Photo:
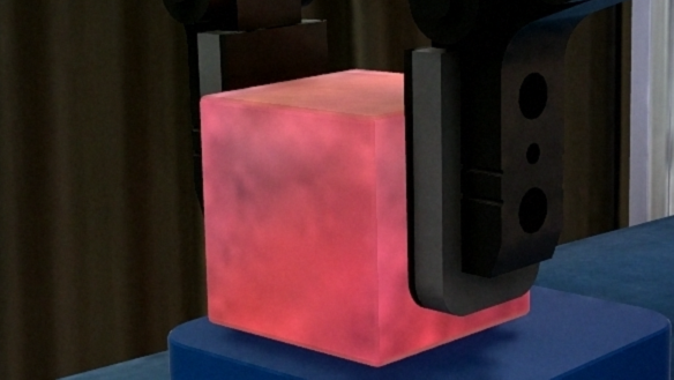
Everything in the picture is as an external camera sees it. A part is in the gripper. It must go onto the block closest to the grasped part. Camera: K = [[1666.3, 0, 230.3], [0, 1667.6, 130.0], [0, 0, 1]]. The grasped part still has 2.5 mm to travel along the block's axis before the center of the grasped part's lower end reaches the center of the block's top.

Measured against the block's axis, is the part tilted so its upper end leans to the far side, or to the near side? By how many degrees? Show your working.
If it were straight, the part would be seen about 73° from end-on
It's seen about 74° from end-on
Its upper end leans 74 - 73 = 1° to the far side, so its lower end points to the near side
Answer: 1° to the far side
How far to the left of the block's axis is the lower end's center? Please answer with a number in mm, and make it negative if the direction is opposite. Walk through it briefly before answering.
Lower end at (368, 318), block at (418, 325)
Gap along the axis ≈ 2.5 mm
Pushed straight on, it lands at (368, 334)
Its miss has a component of 49.7 px left
Scale that way ≈ 6.5 px/mm
Offset = 49.7 / 6.5 = 7.6 mm
Answer: 7.6
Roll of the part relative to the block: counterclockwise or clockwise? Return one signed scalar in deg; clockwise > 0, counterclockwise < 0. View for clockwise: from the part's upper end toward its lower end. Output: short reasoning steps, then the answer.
Across its lower end, its midline runs from (286, 298) to (459, 340)
Matched to the block, that would run from (284, 299) to (461, 339)
So it's rolled about 2° clockwise
Answer: 2
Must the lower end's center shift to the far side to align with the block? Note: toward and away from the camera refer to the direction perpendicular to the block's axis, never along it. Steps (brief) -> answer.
Lower end at (368, 318), block at (418, 325)
Gap along the axis ≈ 2.5 mm
Pushed straight on, it lands at (368, 334)
Its miss has a component of 8.5 px to the near side
Scale that way ≈ 1.94 px/mm
Offset = 8.5 / 1.94 = 4.4 mm
Answer: Yes
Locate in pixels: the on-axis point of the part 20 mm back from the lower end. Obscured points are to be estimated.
(365, 191)
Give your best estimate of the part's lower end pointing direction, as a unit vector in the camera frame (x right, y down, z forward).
[0.04, 0.98, 0.17]
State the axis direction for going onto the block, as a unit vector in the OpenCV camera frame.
[0.03, 0.98, 0.18]
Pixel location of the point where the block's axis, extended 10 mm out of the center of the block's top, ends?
(417, 263)
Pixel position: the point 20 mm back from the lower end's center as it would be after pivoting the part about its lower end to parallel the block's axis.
(366, 191)
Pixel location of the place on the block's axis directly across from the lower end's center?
(418, 310)
